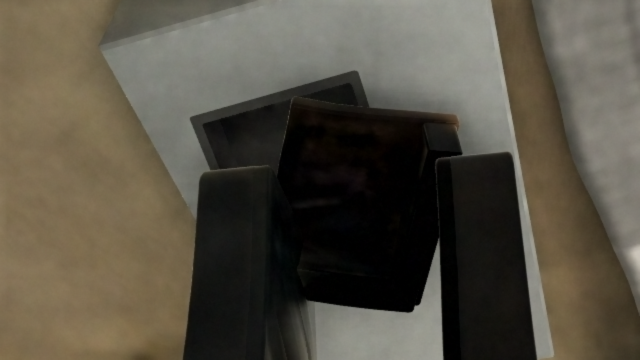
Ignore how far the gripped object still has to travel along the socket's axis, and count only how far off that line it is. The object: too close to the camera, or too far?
Too close

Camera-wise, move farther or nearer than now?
Farther

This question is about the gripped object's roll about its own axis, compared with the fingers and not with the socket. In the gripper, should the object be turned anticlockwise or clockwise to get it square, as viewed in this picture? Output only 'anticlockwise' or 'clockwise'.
anticlockwise

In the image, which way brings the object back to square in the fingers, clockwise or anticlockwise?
anticlockwise

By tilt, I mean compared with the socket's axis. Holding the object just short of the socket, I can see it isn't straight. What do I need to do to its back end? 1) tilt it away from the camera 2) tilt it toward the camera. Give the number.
1

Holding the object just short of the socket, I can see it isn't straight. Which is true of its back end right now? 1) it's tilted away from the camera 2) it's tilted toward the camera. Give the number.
2

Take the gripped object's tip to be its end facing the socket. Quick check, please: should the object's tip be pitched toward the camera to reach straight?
Yes

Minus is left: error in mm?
6.4 mm

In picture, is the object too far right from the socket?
Yes

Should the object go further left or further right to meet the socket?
left

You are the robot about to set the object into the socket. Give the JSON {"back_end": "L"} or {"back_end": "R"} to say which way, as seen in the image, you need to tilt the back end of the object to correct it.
{"back_end": "R"}

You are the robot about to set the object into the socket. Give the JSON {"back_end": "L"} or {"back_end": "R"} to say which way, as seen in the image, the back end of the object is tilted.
{"back_end": "L"}

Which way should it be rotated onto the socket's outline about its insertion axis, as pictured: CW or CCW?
CCW

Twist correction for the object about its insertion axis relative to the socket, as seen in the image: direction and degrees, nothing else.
counterclockwise 24°

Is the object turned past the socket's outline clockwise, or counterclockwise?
clockwise
